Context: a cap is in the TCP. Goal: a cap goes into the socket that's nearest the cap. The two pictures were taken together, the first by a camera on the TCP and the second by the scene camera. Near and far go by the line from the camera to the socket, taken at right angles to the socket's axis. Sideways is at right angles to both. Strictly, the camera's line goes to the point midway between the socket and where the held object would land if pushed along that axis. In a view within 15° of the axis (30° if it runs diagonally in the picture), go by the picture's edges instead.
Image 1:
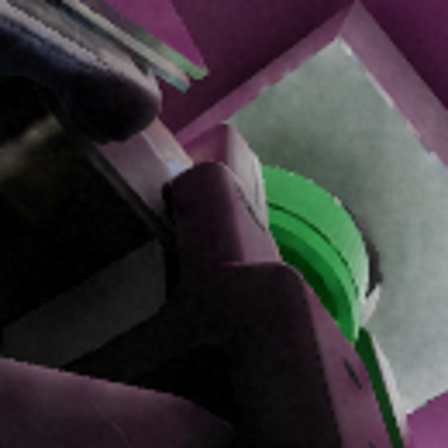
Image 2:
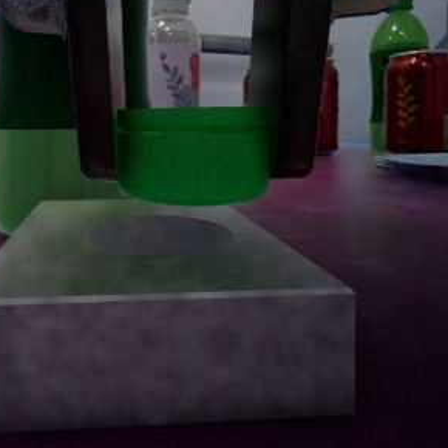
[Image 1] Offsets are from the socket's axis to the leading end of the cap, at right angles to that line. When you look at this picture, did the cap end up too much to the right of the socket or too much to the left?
left
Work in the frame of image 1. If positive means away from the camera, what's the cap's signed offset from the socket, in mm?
-7 mm
